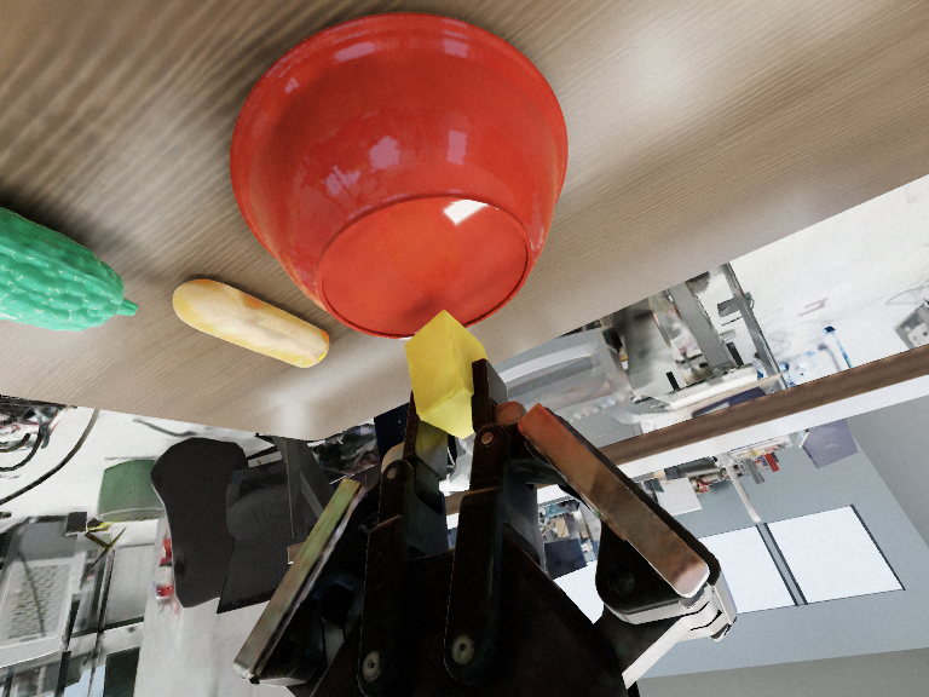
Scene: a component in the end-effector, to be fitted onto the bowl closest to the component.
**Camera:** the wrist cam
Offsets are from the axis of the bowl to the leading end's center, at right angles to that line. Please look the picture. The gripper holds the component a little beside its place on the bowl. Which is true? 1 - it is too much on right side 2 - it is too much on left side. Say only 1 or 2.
1
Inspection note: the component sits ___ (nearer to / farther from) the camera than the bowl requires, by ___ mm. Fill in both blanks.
Farther from, 21.1 mm
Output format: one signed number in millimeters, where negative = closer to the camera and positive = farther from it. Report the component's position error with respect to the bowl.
21.1
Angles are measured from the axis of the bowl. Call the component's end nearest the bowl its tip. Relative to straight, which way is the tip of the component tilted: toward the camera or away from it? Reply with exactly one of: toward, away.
away
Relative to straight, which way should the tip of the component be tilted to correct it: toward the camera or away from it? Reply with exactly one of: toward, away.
toward
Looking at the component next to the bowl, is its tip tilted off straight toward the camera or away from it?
Its tip is tilted off away from the camera.
